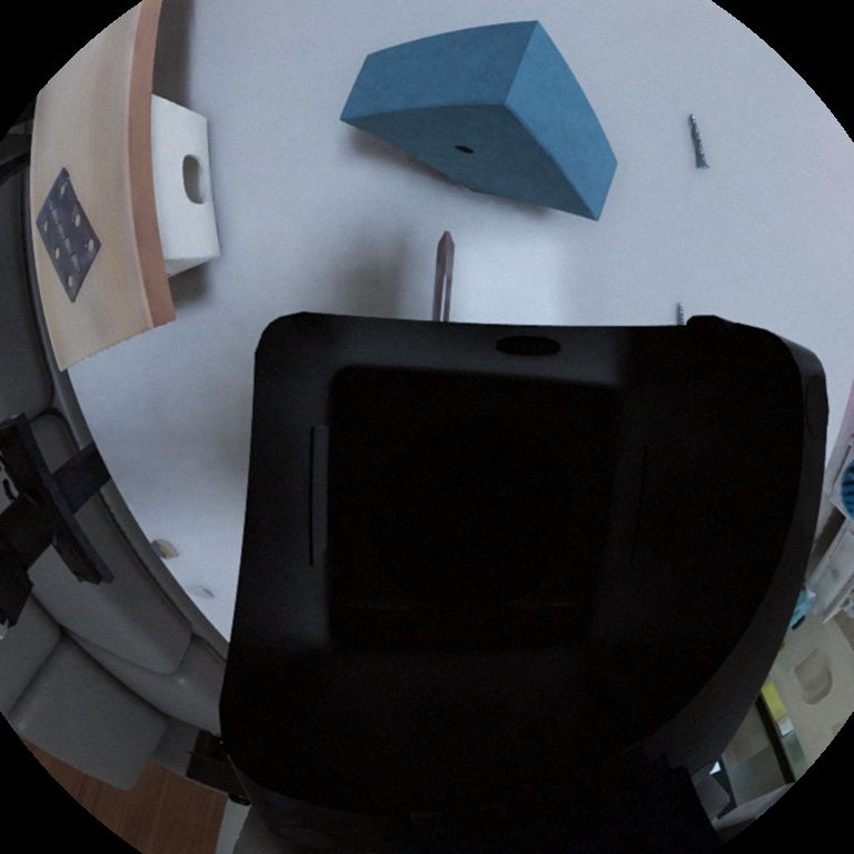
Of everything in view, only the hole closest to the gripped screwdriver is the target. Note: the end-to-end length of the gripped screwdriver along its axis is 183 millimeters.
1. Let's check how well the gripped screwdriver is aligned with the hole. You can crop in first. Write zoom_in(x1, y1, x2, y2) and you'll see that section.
zoom_in(350, 90, 610, 350)
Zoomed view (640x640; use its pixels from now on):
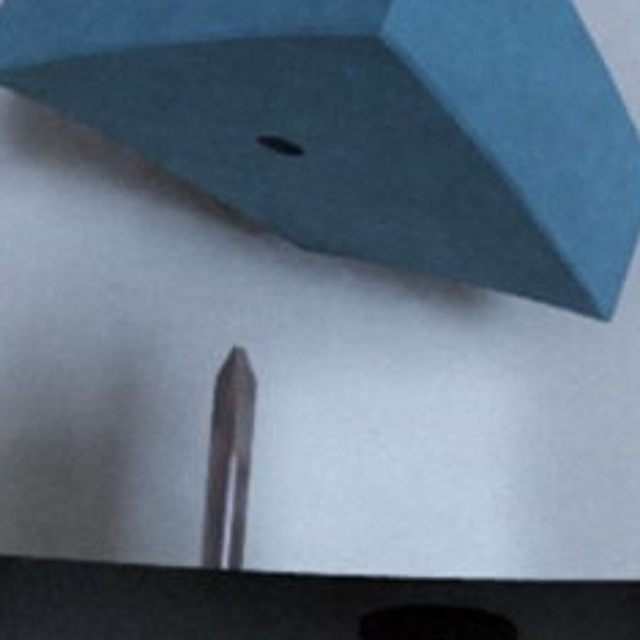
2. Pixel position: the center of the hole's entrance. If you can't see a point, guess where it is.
[280, 146]
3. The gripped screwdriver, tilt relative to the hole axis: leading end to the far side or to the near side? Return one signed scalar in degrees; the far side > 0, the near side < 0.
8.2
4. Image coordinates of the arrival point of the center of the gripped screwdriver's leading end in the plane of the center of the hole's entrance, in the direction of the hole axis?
[311, 144]
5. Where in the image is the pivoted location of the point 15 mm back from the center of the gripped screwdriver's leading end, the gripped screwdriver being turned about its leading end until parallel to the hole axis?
[198, 465]
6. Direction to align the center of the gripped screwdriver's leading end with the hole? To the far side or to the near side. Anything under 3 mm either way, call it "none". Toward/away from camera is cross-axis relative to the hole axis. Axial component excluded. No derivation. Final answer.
Far side
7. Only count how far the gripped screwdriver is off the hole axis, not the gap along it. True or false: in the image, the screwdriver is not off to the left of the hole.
True
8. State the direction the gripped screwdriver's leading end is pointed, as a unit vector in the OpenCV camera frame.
[0.07, -0.94, -0.32]
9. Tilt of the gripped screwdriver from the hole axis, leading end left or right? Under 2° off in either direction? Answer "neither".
Left
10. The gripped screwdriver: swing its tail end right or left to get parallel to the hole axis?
Left
